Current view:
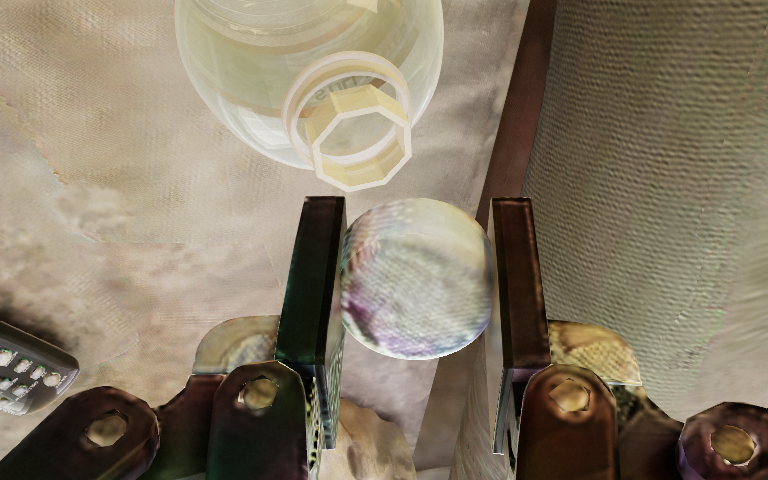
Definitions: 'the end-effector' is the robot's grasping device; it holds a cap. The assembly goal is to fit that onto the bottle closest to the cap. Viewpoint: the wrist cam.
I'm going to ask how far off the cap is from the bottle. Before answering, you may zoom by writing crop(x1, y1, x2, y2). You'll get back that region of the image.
crop(140, 20, 570, 450)
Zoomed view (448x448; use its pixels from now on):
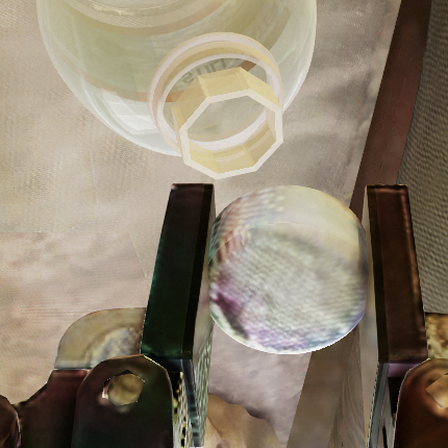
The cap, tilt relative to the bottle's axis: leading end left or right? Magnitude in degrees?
Right, 14 degrees
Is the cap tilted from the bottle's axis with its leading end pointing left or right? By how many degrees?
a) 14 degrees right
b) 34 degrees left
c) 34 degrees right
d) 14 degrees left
a
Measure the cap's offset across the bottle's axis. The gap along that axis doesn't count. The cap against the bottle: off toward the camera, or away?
toward the camera
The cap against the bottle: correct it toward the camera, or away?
away
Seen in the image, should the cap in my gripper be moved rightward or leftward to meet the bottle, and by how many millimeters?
Leftward, 0.9 mm
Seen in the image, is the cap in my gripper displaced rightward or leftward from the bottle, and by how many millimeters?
Rightward, 0.9 mm
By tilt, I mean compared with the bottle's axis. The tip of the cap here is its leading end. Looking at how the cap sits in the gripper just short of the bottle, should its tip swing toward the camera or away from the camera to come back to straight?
Its tip should swing 14° toward the camera.
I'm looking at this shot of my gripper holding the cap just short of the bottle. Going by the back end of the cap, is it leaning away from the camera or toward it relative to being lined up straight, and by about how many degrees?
Toward the camera, 14°
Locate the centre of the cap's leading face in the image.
[286, 254]
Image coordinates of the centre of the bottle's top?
[232, 136]
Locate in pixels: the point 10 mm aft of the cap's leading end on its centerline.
[286, 292]
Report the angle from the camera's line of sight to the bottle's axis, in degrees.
39 degrees
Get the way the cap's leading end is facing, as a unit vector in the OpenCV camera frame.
[0.04, -0.57, 0.82]
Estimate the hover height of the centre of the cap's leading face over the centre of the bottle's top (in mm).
35.3 mm
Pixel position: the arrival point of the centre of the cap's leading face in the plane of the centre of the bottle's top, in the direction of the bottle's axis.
[234, 128]
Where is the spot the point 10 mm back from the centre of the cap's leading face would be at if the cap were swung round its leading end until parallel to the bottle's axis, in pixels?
[305, 298]
